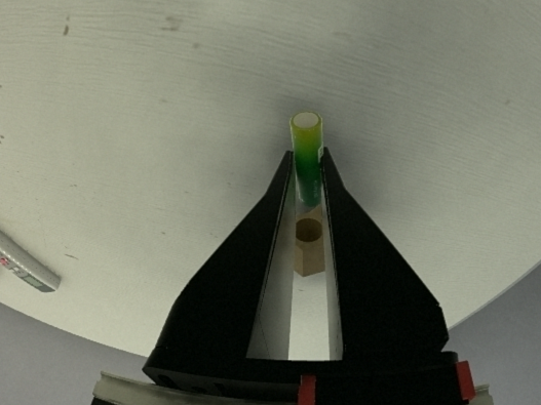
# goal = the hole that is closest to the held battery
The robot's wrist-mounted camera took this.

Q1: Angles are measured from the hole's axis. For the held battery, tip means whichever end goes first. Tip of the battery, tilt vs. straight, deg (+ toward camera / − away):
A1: -9.2°
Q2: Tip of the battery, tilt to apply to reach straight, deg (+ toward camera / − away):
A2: 9.2°
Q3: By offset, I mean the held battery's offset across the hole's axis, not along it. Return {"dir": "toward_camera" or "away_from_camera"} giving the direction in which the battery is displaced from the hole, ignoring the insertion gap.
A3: {"dir": "away_from_camera"}
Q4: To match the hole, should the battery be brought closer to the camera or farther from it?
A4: Closer
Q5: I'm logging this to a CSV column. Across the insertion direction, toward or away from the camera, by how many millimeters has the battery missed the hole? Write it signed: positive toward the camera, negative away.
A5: -1.7
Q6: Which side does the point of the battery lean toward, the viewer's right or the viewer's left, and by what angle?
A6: The viewer's right, 2.6°
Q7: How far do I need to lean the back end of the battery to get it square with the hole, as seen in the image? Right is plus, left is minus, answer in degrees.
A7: 2.6°
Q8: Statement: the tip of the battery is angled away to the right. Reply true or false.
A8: true
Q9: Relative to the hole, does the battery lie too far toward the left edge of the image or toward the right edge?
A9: It lies too far toward the right edge.
